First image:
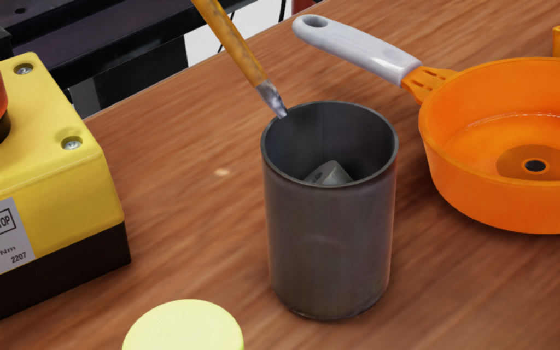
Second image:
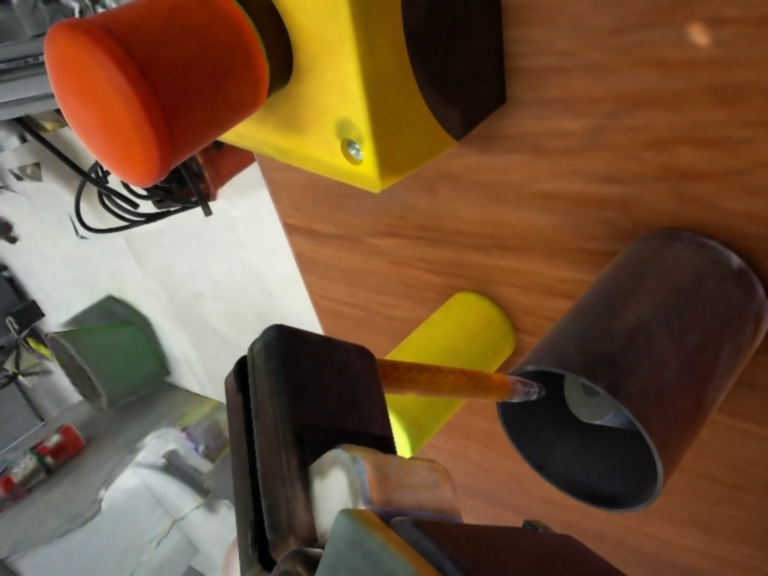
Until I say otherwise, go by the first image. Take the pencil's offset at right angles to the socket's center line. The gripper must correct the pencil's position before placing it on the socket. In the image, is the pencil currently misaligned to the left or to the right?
To the right

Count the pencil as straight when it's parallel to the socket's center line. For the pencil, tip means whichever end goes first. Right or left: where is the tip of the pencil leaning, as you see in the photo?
left

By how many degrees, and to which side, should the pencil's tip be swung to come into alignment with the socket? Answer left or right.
6.5 degrees, right
